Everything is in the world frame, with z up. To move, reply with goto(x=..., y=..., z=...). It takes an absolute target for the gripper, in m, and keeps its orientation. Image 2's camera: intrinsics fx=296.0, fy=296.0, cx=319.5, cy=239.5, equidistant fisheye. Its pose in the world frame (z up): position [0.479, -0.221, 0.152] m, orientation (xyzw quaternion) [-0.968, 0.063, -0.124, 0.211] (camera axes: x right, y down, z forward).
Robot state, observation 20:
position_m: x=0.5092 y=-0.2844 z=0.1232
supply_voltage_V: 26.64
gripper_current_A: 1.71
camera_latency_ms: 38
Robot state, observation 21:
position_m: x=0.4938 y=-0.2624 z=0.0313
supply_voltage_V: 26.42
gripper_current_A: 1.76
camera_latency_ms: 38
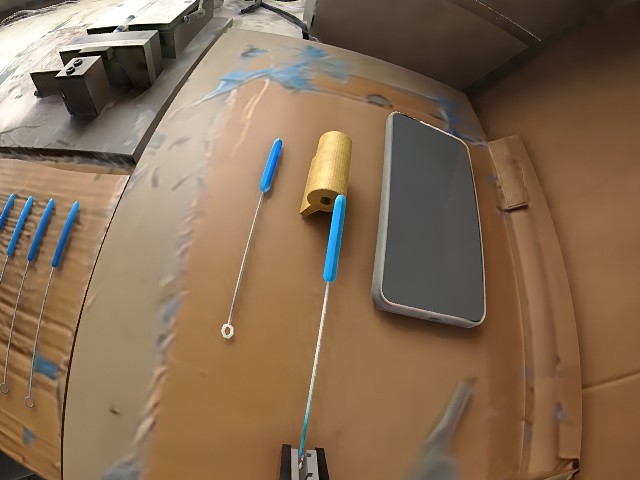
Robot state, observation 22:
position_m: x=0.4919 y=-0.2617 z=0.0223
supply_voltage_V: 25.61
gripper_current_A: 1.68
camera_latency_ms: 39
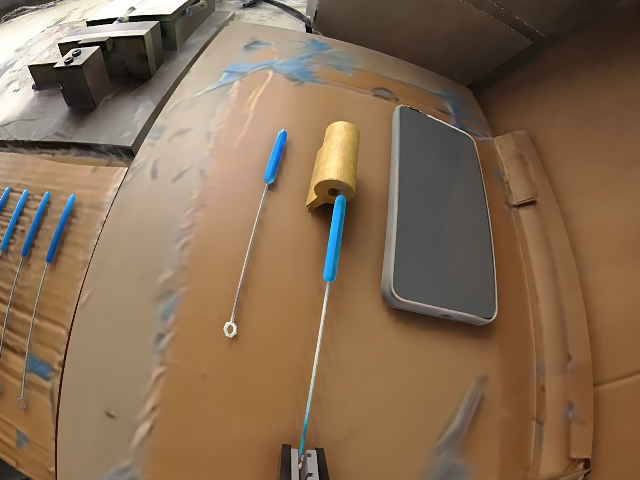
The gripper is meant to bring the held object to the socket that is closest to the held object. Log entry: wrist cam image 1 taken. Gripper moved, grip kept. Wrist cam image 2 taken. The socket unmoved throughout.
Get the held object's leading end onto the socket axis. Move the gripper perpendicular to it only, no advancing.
goto(x=0.4881, y=-0.2604, z=0.0218)
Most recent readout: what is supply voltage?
25.61 V
